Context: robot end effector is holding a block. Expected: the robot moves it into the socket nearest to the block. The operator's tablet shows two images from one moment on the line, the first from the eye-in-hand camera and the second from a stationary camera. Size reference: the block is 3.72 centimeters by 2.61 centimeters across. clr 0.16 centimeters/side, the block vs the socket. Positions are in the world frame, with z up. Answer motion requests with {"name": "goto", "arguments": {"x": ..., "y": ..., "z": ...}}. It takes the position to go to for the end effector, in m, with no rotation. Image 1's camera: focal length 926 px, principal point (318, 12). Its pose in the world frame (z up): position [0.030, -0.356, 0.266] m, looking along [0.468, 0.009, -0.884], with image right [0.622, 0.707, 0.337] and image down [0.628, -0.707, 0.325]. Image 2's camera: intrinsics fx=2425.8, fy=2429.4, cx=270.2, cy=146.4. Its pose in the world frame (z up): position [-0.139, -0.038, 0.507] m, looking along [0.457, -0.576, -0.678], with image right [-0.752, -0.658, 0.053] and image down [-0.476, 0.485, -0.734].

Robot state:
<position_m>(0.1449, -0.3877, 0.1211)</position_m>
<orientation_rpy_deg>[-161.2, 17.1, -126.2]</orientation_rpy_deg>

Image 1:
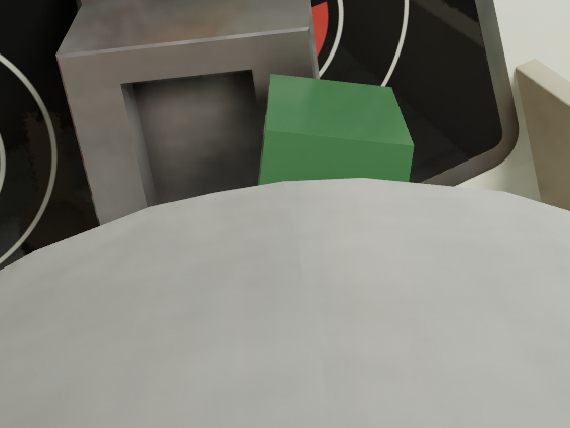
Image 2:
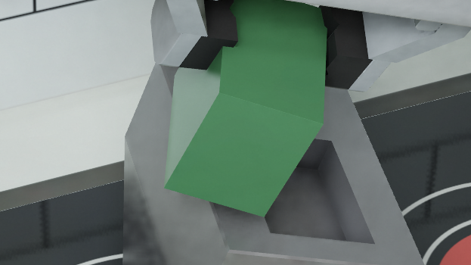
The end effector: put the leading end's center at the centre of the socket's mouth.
{"name": "goto", "arguments": {"x": 0.1326, "y": -0.4069, "z": 0.1024}}

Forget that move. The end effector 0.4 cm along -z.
{"name": "goto", "arguments": {"x": 0.1449, "y": -0.3877, "z": 0.1171}}
